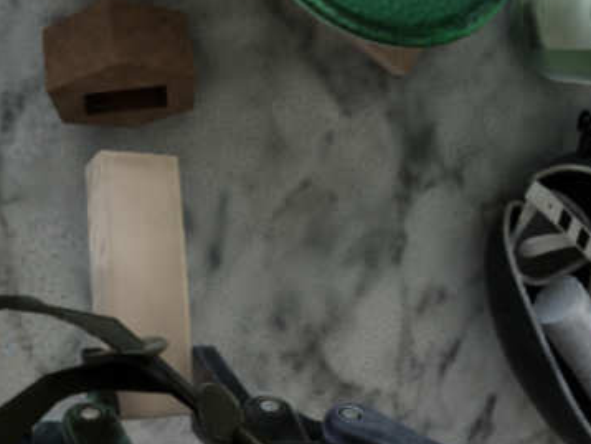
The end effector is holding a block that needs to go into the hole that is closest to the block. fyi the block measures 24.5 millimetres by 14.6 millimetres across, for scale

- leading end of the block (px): [130, 160]
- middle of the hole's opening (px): [124, 100]
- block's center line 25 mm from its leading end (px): [136, 241]
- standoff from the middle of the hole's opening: 21.3 mm
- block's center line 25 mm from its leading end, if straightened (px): [138, 241]
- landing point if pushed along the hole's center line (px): [124, 96]
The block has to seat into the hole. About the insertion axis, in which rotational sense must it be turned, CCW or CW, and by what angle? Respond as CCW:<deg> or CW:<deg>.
CCW:26
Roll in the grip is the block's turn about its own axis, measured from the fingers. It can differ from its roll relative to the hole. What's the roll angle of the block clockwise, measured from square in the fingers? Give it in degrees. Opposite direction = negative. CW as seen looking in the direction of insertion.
13
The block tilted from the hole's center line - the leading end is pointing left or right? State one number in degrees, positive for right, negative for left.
1
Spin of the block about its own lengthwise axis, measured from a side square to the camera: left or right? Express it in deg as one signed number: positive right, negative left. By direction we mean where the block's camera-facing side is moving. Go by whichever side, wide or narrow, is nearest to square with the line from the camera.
23
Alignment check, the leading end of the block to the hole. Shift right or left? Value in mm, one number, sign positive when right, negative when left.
0.1
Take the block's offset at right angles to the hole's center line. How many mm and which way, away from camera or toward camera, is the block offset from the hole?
3.0 mm toward the camera.
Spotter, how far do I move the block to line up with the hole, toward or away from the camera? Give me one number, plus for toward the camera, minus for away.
-3.0 mm
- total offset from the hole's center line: 3.0 mm
